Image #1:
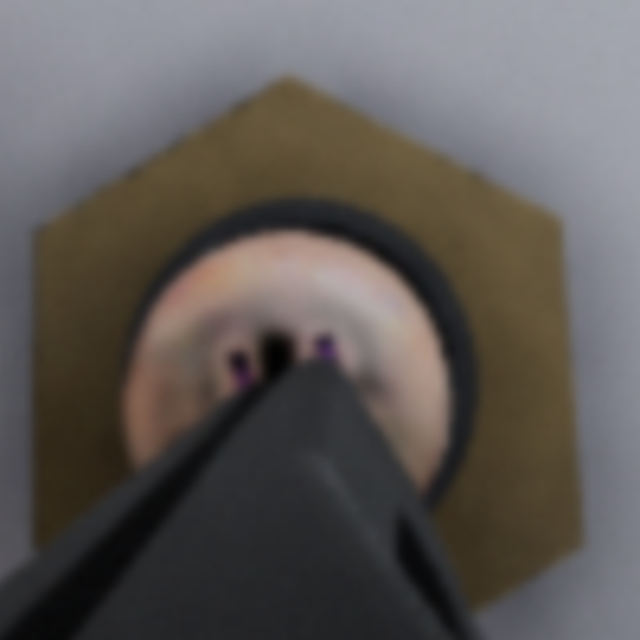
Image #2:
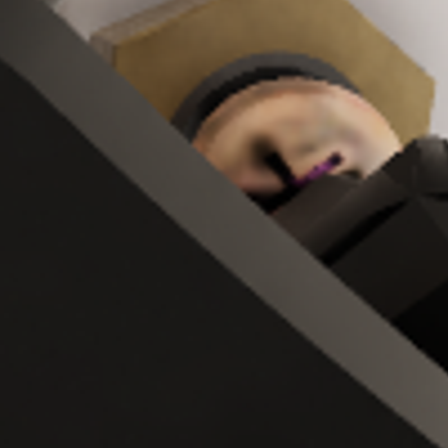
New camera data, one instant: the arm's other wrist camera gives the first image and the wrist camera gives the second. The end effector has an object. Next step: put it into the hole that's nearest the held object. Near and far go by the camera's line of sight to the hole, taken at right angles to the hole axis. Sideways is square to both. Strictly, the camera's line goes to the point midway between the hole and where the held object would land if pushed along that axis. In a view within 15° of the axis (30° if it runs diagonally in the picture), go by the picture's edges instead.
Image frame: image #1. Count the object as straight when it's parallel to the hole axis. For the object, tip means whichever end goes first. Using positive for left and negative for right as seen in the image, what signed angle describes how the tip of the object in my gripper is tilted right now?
-6°

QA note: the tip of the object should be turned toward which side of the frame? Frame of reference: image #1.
Left

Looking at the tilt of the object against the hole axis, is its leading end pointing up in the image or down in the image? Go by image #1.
up

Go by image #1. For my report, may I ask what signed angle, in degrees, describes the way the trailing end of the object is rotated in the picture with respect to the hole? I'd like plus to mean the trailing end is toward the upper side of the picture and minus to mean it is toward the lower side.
-16°
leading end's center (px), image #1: (294, 381)
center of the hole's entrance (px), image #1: (297, 382)
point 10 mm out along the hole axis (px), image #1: (292, 387)
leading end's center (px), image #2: (288, 175)
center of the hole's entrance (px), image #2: (272, 170)
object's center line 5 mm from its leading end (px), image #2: (296, 185)
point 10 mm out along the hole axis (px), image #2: (309, 188)
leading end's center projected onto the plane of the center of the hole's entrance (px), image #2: (274, 168)
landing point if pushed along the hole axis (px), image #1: (296, 378)
